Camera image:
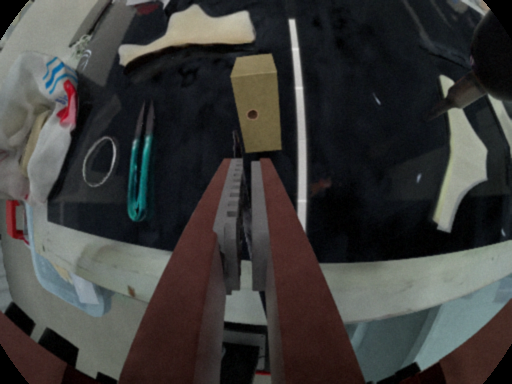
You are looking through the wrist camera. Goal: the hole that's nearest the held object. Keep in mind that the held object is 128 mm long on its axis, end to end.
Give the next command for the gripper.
Tilt the held object's rear end 11° left and 10° toward the camera, pivoting on its leading end. Shift the held object 8.0 mm right and 7.3 mm toward the camera. Then guide it straight in.
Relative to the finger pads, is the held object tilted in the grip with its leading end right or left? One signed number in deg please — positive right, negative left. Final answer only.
-9
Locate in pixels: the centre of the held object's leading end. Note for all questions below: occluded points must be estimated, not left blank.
(234, 131)
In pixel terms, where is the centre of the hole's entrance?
(252, 114)
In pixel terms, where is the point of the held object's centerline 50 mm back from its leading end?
(252, 230)
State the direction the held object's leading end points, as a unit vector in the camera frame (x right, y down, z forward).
[-0.18, -0.87, 0.46]
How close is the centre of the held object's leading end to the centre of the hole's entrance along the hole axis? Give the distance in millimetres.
5.4 mm
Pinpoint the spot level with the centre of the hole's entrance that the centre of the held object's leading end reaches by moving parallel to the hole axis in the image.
(235, 125)
